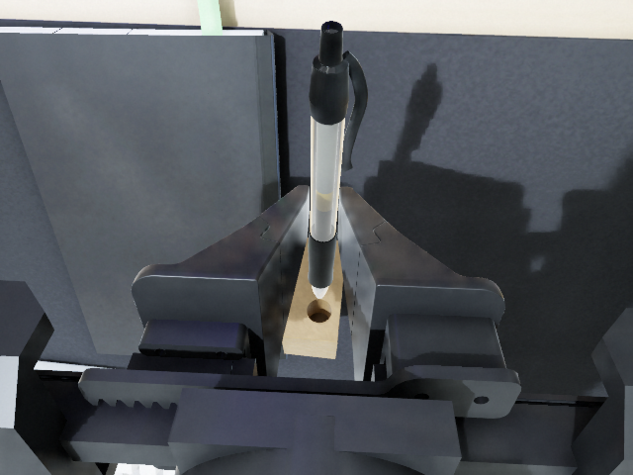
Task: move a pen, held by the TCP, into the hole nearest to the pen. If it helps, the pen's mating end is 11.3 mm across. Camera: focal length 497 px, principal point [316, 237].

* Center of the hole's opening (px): [319, 310]
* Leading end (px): [319, 295]
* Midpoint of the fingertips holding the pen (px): [327, 194]
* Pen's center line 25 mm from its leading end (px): [320, 269]
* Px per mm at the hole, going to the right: 1.9
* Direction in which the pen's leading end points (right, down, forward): [-0.02, 0.55, 0.84]
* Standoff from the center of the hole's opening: 21 mm
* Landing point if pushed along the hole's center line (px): [319, 310]
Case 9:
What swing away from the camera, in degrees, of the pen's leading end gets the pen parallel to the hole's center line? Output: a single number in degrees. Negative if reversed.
5
